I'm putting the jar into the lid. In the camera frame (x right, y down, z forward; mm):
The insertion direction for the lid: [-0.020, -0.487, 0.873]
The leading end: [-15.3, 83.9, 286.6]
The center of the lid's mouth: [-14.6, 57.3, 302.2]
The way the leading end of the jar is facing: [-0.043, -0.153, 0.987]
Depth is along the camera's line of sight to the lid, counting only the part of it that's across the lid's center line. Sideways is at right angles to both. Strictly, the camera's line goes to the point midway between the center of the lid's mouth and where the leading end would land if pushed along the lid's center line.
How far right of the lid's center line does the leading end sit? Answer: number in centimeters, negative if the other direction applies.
-0.04

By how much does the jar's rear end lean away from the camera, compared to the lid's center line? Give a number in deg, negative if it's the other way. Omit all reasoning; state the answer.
-20

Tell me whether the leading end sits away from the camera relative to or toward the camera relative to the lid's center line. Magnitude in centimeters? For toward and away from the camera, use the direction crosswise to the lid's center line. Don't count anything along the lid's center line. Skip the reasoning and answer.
Away, 1.57 cm

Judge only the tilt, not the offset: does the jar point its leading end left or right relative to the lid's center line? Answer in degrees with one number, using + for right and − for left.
0
